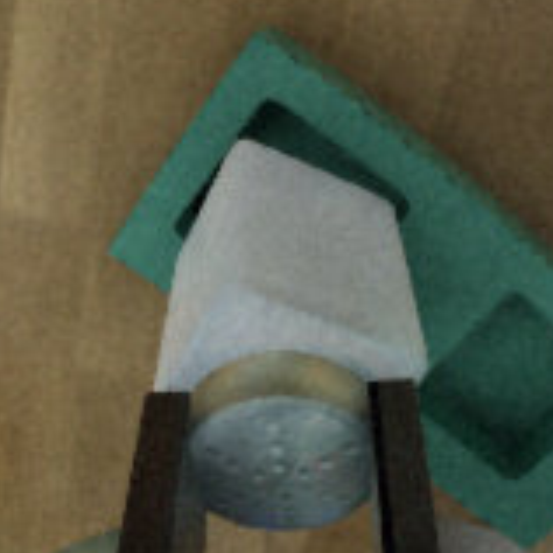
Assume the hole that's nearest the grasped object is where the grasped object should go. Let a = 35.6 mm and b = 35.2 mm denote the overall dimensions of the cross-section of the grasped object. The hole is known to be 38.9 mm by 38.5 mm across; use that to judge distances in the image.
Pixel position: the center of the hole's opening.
x=289, y=216
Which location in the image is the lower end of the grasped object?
x=281, y=232
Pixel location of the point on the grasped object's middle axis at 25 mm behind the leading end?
x=282, y=304
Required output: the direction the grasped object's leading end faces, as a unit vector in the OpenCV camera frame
[0.04, -0.73, 0.68]
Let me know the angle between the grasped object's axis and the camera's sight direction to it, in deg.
32.2
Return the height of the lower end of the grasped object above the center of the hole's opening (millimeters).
6
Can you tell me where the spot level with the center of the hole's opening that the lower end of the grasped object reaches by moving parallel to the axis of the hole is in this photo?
x=285, y=224
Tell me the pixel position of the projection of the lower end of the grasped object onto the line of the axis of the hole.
x=286, y=224
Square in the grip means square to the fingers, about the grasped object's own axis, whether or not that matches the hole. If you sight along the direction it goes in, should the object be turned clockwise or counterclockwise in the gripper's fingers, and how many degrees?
Counterclockwise, 30.6 degrees
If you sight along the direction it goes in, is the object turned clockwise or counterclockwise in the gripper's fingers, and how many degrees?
Clockwise, 30.6 degrees
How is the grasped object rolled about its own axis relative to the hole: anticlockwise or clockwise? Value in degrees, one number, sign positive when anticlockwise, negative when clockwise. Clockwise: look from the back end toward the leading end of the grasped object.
9.2
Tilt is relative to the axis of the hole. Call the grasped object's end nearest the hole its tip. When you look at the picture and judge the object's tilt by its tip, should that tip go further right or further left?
The tip should go further right.
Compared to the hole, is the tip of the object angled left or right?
Left.
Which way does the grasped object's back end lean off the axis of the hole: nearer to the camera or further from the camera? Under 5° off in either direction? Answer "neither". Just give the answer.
Further
